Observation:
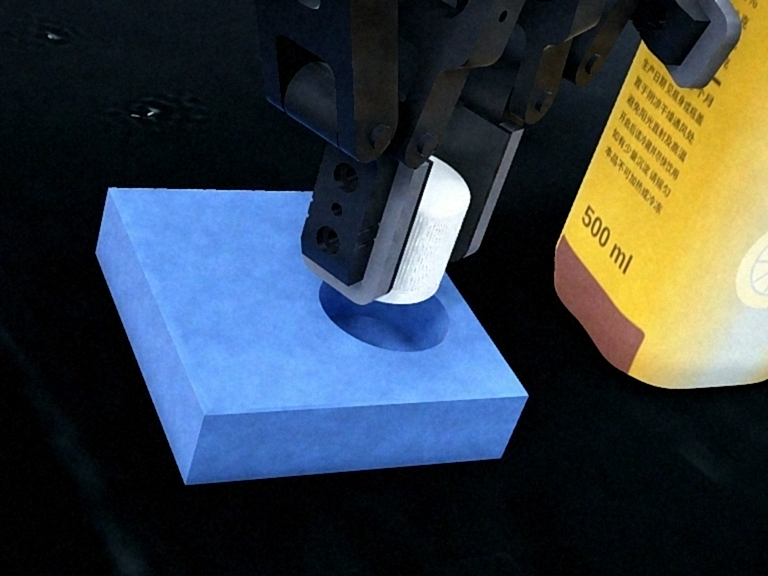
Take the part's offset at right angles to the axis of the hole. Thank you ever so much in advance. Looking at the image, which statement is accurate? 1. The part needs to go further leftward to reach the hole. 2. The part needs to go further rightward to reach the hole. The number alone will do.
2

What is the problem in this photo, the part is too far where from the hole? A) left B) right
A

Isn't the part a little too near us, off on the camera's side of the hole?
No

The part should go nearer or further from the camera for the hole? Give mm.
Nearer, 3.9 mm.
